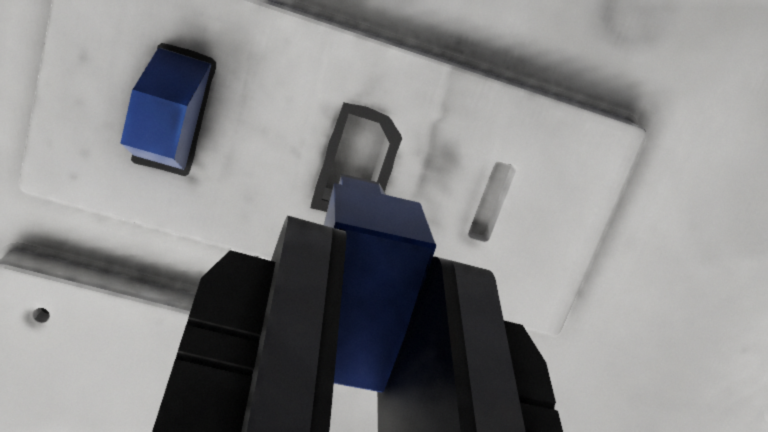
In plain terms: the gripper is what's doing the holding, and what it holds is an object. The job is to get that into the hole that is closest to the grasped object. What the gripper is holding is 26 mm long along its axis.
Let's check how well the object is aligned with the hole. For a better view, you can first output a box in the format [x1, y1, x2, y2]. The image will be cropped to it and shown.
[200, 40, 510, 350]
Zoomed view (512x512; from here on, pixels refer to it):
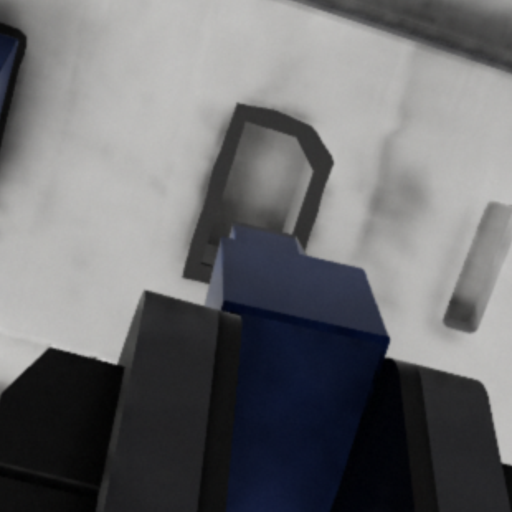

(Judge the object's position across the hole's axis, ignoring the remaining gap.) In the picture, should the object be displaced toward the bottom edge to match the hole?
No

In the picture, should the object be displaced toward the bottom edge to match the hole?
No

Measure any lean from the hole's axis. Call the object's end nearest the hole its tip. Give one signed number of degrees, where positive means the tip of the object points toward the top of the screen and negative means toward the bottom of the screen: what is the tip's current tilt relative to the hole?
2.3

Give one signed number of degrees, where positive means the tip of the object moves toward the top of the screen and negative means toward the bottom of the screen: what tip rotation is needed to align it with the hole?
-2.3

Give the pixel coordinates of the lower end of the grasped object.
(257, 319)

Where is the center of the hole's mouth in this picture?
(261, 205)

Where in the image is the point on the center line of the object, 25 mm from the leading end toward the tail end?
(270, 448)

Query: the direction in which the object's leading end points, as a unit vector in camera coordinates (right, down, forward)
[-0.07, -0.35, 0.93]

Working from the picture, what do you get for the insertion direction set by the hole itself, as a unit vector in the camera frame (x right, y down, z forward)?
[-0.08, -0.31, 0.95]

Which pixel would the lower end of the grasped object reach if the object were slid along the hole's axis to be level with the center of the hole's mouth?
(246, 221)

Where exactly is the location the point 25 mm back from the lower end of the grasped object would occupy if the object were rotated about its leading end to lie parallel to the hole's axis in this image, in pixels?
(271, 436)

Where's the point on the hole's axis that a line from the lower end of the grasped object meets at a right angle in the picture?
(277, 298)
